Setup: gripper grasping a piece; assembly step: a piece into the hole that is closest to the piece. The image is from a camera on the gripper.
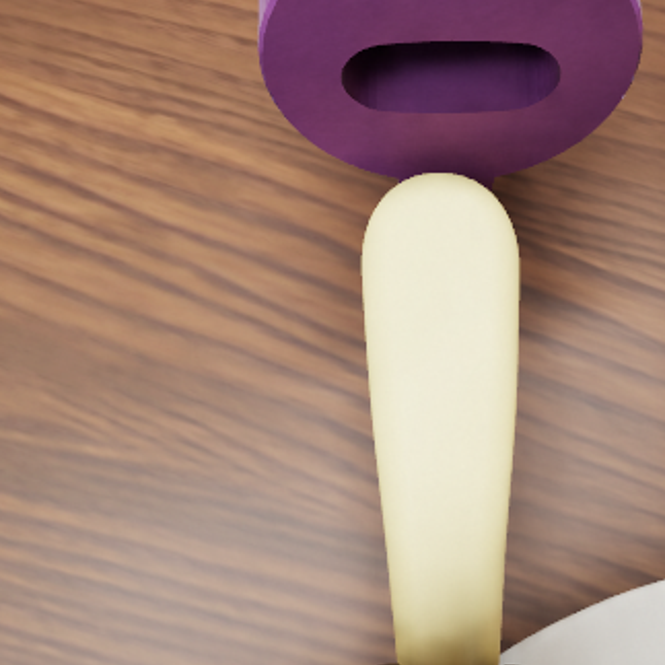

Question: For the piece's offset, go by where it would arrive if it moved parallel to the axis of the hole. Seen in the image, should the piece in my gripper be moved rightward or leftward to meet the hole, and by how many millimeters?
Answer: Rightward, 2.3 mm
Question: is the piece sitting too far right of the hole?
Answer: no
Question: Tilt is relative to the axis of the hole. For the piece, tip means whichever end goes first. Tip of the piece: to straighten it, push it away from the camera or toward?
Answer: Away
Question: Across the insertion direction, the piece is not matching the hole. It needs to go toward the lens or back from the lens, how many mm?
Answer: Toward the lens, 17.3 mm.
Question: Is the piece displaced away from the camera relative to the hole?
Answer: Yes
